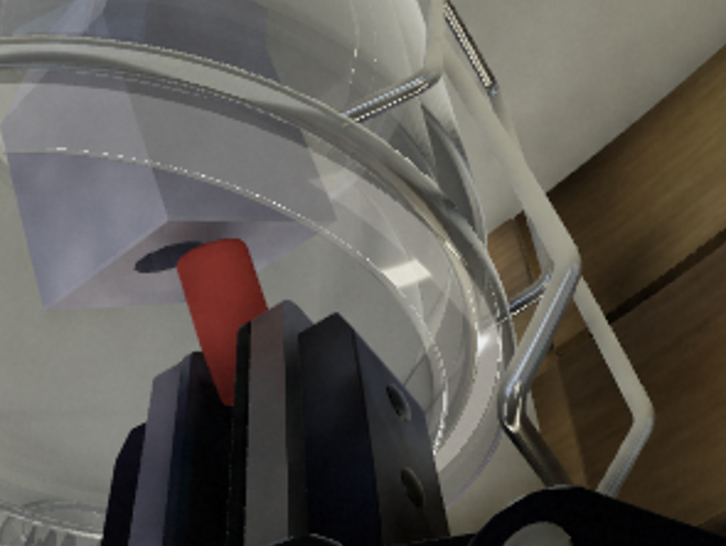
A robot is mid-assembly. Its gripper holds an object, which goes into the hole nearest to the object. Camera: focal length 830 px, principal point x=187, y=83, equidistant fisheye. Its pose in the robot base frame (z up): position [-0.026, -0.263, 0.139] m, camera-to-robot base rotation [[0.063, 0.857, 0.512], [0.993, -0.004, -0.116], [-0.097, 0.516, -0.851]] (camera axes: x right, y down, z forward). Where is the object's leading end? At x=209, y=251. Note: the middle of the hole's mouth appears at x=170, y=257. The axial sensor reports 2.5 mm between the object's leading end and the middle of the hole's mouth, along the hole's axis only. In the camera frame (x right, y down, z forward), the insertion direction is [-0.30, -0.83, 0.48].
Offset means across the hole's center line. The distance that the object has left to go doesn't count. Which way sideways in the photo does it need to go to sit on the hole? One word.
left
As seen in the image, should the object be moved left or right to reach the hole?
Left
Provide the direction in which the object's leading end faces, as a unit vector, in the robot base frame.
[-0.49, -0.35, -0.80]
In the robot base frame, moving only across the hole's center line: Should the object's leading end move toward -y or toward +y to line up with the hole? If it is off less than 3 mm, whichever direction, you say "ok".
-y
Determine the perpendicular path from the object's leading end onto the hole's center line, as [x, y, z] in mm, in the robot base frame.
[5.3, -4.9, -1.1]
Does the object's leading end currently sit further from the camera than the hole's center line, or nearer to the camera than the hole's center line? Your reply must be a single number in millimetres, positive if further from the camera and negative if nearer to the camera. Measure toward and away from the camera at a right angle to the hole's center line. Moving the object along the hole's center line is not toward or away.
-5.1
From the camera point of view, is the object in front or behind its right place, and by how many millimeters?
In front, 5.1 mm
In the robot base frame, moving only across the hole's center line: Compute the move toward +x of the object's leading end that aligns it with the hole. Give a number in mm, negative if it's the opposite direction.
5.3
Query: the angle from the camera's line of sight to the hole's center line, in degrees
72
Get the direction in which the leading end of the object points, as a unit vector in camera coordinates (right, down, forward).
[-0.30, -0.83, 0.48]
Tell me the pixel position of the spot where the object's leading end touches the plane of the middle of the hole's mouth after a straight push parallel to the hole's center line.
x=203, y=233
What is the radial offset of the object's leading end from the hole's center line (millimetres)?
7.3
